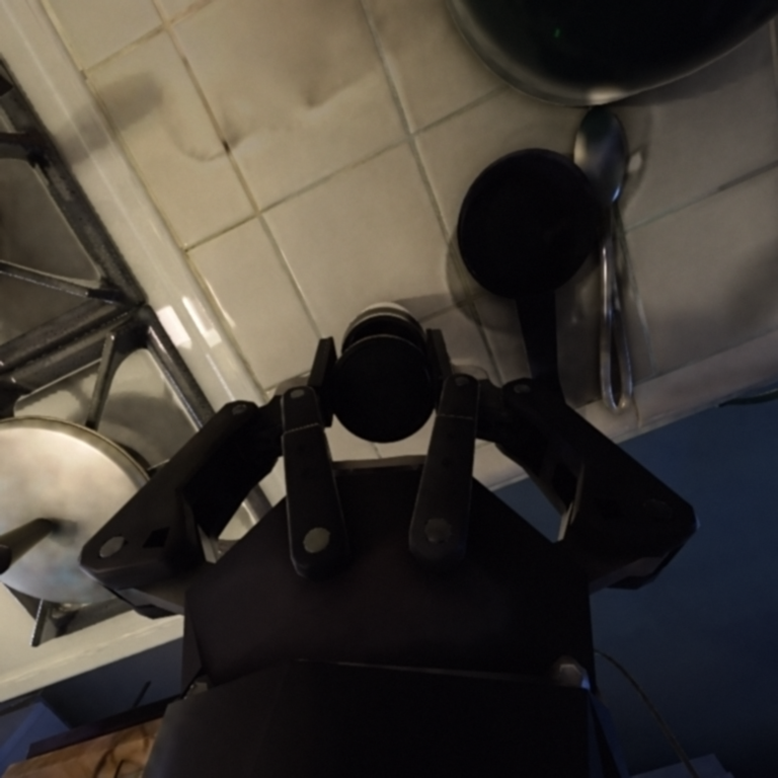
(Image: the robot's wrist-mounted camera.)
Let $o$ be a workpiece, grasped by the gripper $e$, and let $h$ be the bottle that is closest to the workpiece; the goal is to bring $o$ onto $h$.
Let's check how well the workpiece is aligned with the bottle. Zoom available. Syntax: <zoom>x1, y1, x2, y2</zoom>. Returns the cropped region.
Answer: <zoom>290, 270, 520, 500</zoom>
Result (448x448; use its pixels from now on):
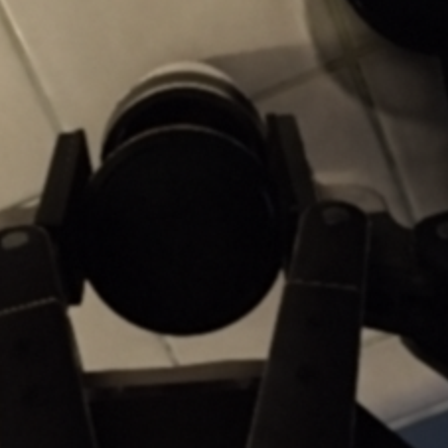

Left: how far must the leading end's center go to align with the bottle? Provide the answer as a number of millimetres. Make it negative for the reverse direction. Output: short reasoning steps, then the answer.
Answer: Leading end at (183, 224), bottle at (184, 173)
Gap along the axis ≈ 6.5 mm
Pushed straight on, it lands at (183, 216)
Its miss has a component of 1.5 px left
Scale that way ≈ 4.28 px/mm
Offset = 1.5 / 4.28 = 0.4 mm
Answer: -0.4

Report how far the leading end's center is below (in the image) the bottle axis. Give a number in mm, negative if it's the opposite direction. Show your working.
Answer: Leading end at (183, 224), bottle at (184, 173)
Gap along the axis ≈ 6.5 mm
Pushed straight on, it lands at (183, 216)
Its miss has a component of 43.6 px down in the image
Scale that way ≈ 4.18 px/mm
Offset = 43.6 / 4.18 = 10.4 mm
Answer: 10.4

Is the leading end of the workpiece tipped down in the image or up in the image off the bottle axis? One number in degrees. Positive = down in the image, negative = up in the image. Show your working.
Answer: Leading end at (183, 224)
10 mm back along its center line: (182, 233)
If it were straight, that would be at (182, 236)
The difference has a component of 3.0 px up in the image
At about 4.53 px/mm, that's 3.0 / 4.53 = 0.7 mm
Its tail end leans asin(0.7 / 10) = 4° that way, so its leading end points down in the image
Answer: 4

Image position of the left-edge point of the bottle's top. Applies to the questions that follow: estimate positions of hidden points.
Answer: (98, 173)

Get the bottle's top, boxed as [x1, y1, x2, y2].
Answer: [99, 86, 269, 254]

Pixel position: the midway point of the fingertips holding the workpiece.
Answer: (180, 155)

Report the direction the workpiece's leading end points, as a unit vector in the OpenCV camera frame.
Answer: [0.01, -0.21, 0.98]

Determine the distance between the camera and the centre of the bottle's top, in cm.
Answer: 15.8 cm
